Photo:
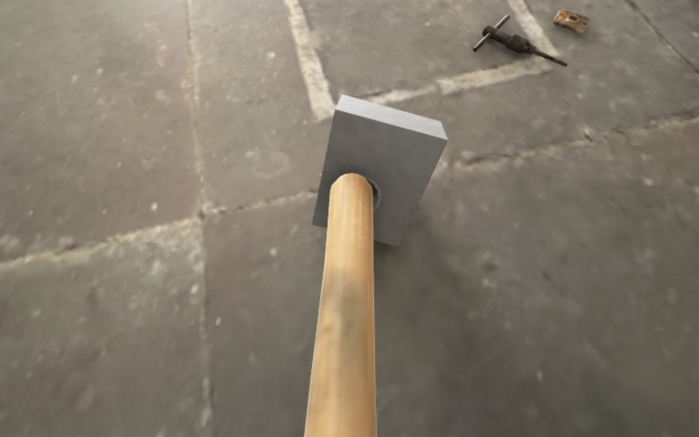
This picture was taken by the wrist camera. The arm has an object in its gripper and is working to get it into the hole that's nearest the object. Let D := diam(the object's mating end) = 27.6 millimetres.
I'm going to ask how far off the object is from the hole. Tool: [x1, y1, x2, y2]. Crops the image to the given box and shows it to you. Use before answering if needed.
[270, 100, 500, 330]
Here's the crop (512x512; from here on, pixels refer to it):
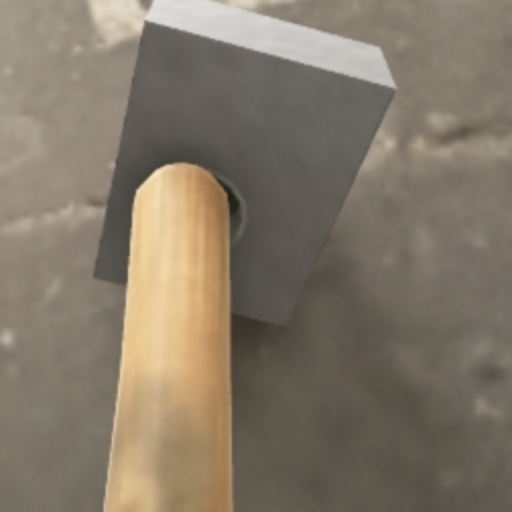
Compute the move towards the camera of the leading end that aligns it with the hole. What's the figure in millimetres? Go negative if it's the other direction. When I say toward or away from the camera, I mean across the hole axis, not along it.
-10
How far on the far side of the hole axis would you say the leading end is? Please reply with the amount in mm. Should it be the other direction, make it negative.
-10
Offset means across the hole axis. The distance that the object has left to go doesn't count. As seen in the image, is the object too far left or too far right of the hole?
Too far left
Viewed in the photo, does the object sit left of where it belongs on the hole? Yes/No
Yes
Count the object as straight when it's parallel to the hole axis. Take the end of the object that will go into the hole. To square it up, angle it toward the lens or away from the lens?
Away from the lens
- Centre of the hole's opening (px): (190, 215)
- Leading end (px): (181, 191)
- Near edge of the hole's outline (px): (198, 170)
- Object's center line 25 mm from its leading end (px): (181, 251)
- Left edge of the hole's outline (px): (140, 206)
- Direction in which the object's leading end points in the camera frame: [0.00, -0.74, 0.67]
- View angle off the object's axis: 41 degrees
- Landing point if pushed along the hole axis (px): (182, 184)
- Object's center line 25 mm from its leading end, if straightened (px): (171, 238)
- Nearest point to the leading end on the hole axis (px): (189, 221)
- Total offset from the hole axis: 11 mm
